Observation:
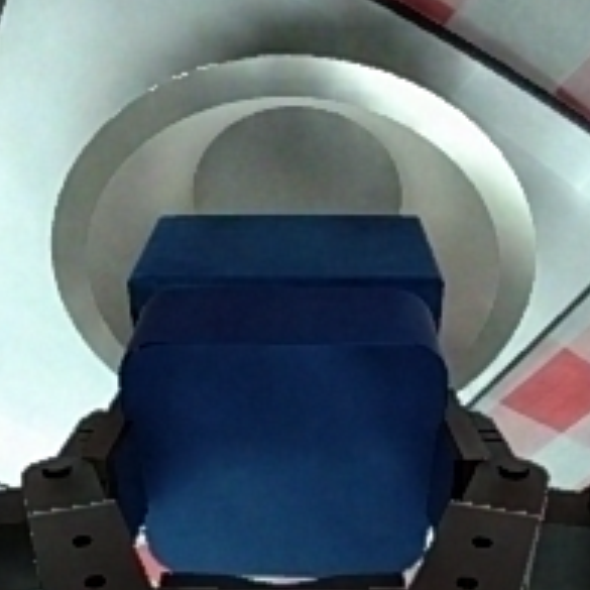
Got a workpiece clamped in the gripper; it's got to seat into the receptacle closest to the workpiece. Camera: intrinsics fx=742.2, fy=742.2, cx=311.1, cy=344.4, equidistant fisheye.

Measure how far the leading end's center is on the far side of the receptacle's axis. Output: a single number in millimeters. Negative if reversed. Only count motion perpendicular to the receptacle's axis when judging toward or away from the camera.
-1
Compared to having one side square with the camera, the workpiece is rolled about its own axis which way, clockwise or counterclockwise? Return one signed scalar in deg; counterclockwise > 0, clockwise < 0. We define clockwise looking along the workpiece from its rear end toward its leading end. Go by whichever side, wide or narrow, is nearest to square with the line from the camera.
+2
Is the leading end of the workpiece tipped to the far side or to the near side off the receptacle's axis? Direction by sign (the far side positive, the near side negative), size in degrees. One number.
+14
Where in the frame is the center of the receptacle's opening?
(291, 287)
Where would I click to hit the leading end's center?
(289, 328)
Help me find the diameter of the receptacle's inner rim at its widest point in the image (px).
411 px
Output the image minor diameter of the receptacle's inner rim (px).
320 px
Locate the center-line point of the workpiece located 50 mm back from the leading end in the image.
(285, 448)
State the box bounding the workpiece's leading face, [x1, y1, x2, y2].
[157, 213, 420, 426]
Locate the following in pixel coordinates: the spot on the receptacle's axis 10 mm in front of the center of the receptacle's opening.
(289, 311)
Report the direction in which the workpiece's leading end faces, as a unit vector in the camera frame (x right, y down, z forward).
[-0.01, -0.51, 0.86]
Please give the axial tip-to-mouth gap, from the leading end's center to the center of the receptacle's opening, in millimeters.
17 mm
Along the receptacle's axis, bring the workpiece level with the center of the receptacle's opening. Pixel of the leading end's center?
(292, 285)
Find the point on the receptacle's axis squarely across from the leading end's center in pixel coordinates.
(288, 329)
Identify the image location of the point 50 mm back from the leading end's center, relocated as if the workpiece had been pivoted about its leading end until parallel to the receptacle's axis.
(280, 489)
